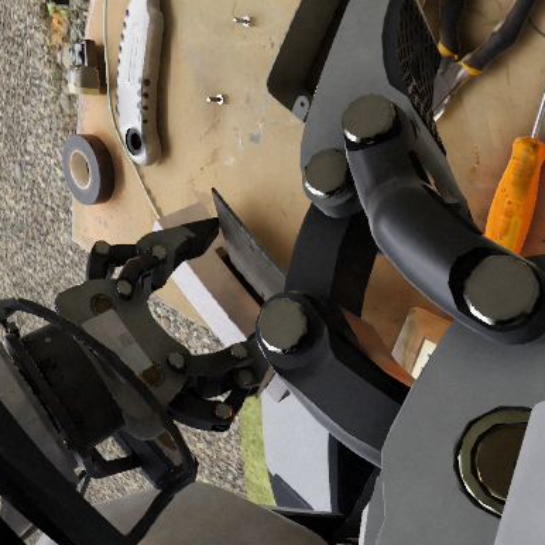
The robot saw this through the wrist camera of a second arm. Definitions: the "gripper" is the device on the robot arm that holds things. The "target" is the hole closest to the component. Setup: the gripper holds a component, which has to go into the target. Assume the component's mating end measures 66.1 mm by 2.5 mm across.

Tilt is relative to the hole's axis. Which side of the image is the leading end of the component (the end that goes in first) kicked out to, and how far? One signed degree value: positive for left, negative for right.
-10°

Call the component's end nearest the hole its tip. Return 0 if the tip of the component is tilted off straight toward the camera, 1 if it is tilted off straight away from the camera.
1

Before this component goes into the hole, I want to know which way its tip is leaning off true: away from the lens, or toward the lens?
Away from the lens

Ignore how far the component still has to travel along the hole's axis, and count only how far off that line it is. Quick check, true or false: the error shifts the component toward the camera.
True

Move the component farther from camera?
Yes
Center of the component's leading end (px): (265, 299)
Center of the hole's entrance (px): (257, 297)
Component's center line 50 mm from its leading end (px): (260, 275)
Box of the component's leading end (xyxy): [230, 259, 303, 339]
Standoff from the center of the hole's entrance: 8.6 mm
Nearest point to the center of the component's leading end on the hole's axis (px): (260, 291)
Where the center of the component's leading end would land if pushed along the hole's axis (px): (262, 305)
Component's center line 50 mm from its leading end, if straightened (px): (285, 262)
